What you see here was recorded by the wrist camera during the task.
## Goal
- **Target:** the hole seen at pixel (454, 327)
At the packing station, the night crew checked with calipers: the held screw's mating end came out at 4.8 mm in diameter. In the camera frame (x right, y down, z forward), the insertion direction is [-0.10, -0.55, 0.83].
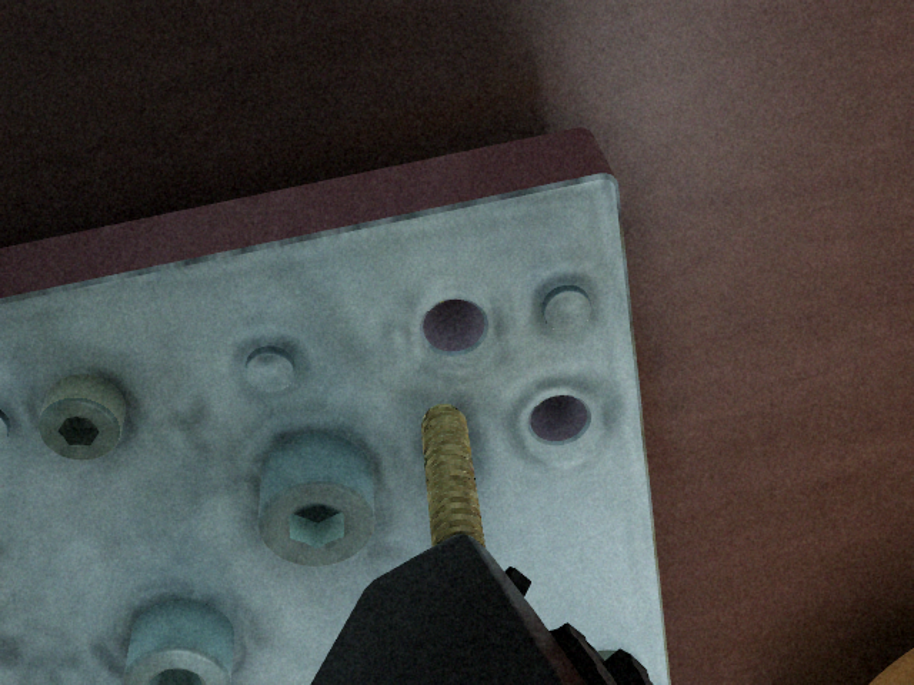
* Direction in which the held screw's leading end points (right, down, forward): [-0.08, -0.53, 0.84]
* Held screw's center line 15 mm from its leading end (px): (454, 509)
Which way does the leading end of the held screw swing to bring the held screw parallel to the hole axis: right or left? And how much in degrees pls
Left, 1°
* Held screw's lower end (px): (443, 416)
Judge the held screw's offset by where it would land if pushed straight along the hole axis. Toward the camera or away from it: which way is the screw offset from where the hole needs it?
Away
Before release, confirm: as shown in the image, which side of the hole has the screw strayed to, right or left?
Left
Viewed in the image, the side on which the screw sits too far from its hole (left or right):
Left
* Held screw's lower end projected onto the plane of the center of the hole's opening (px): (440, 396)
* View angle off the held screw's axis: 36°
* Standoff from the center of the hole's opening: 3.6 mm
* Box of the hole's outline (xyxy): [423, 301, 484, 353]
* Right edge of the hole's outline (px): (485, 322)
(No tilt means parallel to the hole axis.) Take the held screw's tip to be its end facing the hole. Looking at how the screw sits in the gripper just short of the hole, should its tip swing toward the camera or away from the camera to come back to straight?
Its tip should swing 2° toward the camera.
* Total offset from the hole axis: 9.1 mm
